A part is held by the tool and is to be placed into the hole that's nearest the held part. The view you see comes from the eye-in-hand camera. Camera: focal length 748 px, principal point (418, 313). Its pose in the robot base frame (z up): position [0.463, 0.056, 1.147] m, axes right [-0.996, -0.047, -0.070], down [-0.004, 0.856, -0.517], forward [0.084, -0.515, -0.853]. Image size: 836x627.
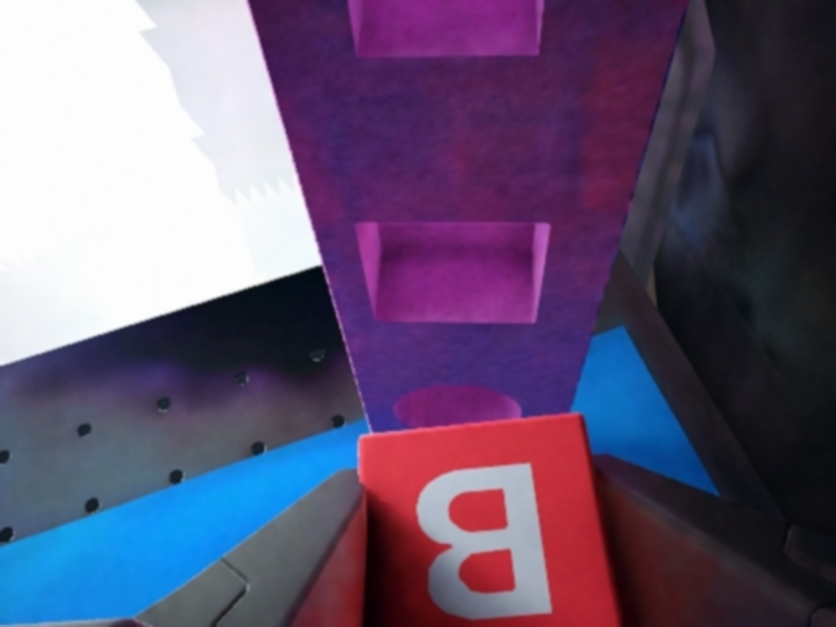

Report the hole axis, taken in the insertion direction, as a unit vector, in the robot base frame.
[0.00, -1.00, 0.00]
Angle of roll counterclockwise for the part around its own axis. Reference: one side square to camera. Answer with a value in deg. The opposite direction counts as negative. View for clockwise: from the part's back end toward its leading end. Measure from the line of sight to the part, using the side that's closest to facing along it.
1
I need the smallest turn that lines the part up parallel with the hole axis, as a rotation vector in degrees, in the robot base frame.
[0, 0, -6]
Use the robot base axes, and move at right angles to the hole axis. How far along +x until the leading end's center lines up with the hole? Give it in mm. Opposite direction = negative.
4.2
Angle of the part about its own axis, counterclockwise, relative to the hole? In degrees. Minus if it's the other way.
4
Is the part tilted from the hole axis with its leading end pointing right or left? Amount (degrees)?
6 deg left
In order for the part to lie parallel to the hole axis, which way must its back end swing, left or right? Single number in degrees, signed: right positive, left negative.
-6
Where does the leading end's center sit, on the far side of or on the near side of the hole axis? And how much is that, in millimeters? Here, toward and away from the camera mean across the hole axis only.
4.5 mm to the near side
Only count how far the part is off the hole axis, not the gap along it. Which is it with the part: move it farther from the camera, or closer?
Move it farther from the camera, 4.5 mm.
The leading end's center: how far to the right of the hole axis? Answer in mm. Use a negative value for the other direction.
4.1
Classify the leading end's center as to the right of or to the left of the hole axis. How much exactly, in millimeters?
4.1 mm right
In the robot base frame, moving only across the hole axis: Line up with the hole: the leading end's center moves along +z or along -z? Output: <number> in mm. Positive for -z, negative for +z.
4.4
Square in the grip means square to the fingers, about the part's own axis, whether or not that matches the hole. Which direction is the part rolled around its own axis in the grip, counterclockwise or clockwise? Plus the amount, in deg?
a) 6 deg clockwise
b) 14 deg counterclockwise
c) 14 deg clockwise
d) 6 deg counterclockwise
d
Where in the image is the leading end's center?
(475, 460)
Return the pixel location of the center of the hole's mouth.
(453, 277)
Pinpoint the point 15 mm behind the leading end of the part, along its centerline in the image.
(486, 564)
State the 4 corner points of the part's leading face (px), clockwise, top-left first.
(356, 433), (584, 409), (571, 482), (390, 499)
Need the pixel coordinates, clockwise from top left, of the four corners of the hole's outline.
(353, 222), (550, 222), (535, 323), (374, 321)
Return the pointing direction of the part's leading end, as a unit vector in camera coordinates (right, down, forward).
[-0.06, -0.85, 0.52]
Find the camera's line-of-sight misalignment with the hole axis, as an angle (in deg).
56
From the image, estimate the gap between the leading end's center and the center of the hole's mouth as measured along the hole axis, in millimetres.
35.4
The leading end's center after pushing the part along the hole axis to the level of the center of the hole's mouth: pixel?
(476, 263)
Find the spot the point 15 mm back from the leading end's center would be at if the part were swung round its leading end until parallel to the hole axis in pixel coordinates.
(474, 564)
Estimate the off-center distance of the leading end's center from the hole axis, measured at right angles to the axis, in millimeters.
6.1
